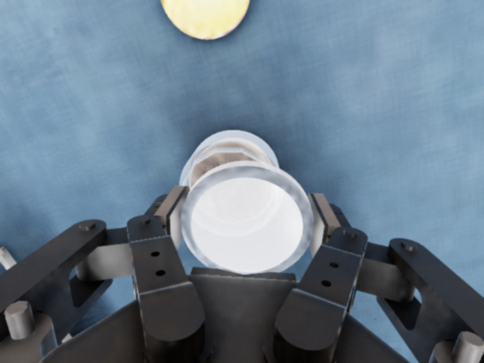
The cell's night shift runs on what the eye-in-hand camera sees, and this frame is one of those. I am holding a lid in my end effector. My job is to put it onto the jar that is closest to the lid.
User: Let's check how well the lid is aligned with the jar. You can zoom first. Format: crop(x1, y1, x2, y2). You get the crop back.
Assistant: crop(120, 50, 390, 320)
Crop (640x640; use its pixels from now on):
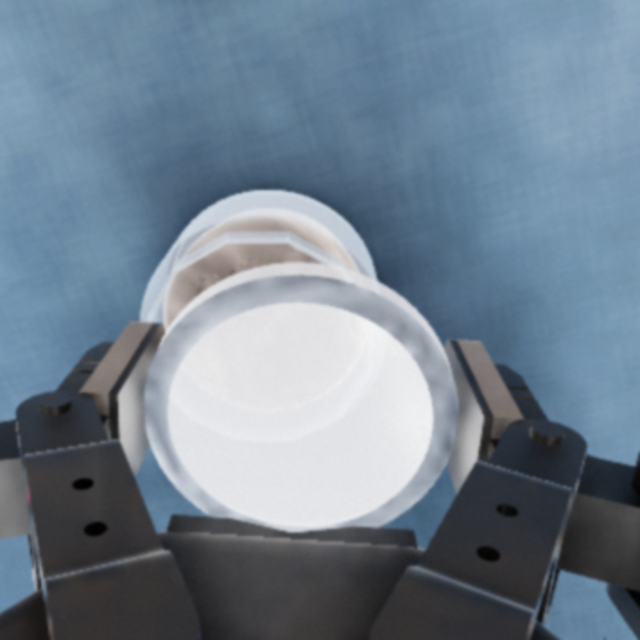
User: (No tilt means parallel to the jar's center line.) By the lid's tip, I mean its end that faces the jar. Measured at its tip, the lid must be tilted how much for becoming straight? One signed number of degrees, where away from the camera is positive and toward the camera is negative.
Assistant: +2°
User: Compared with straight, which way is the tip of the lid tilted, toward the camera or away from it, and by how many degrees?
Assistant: Toward the camera, 2°
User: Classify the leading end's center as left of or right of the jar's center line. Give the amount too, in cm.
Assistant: right, 1.02 cm
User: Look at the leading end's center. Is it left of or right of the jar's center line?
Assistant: right
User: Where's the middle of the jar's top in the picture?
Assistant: (260, 345)
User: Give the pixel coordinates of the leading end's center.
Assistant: (300, 404)
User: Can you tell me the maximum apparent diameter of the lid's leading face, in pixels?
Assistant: 303 px
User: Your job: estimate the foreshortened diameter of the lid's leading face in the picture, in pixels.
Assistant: 258 px
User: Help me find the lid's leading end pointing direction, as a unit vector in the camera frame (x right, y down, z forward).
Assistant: [0.05, -0.42, 0.91]
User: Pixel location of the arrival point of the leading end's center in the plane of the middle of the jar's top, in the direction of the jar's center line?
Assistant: (303, 347)
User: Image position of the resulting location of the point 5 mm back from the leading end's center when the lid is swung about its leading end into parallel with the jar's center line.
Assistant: (299, 416)
